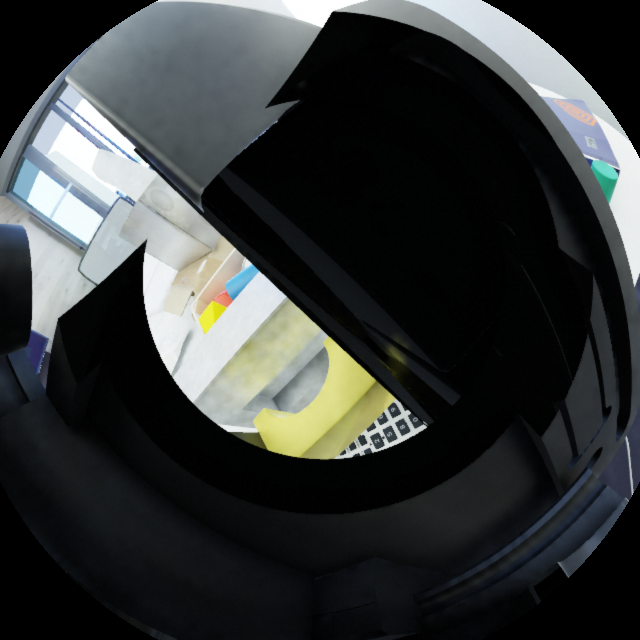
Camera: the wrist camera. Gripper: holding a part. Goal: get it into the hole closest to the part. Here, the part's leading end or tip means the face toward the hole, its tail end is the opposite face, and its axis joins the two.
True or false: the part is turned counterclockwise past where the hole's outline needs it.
True
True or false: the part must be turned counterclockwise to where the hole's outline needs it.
False
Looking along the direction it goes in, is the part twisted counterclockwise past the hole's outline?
Yes.
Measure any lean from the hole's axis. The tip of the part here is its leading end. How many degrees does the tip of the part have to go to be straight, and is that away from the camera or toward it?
6°, toward the camera
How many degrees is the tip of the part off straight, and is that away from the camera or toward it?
6°, away from the camera
